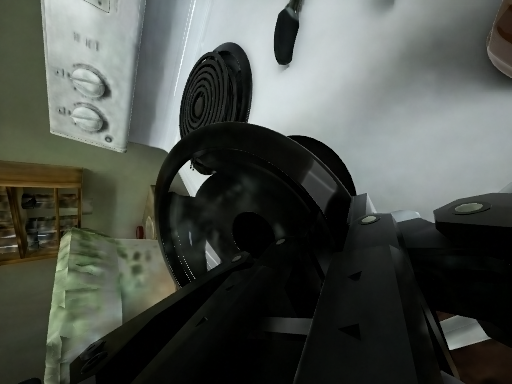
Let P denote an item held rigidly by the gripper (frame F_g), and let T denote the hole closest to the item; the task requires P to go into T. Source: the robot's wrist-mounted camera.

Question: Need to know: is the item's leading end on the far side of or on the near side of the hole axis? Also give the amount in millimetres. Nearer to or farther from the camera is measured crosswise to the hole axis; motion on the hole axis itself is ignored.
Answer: 14 mm to the near side

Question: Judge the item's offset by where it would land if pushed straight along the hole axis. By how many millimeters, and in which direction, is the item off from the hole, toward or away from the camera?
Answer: 14 mm toward the camera

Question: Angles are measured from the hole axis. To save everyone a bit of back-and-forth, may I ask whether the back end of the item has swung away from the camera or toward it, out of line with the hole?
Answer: Toward
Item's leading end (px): (253, 235)
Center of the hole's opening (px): (281, 207)
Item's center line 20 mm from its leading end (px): (240, 245)
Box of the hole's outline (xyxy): [238, 135, 358, 282]
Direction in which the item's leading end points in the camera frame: [0.51, -0.22, 0.83]
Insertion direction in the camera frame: [0.73, 0.03, 0.68]
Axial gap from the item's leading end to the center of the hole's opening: 65 mm
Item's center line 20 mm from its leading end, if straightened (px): (235, 238)
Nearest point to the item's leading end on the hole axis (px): (241, 208)
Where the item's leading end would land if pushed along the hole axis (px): (293, 227)
